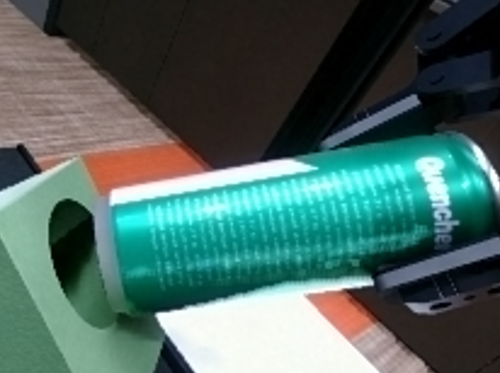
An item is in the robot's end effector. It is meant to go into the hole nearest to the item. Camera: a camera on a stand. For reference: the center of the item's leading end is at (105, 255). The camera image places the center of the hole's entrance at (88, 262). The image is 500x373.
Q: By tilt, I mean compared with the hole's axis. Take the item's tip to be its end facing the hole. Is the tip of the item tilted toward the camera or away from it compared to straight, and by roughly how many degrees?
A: Toward the camera, 17°
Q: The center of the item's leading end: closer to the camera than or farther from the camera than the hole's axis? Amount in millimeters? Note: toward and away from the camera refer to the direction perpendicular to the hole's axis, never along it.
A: Can't tell exactly from this view: somewhere between 4.0 mm closer and 6.0 mm farther. I'd look again from closer, or from another side.
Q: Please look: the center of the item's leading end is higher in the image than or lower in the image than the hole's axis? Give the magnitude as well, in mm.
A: 0.4 mm higher
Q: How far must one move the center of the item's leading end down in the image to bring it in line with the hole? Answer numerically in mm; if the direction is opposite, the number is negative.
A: 0.4
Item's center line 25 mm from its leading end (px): (165, 245)
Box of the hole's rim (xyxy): [48, 198, 121, 329]
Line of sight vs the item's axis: 82°
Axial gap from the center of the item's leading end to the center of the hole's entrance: 8.5 mm
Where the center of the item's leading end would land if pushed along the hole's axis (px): (87, 261)
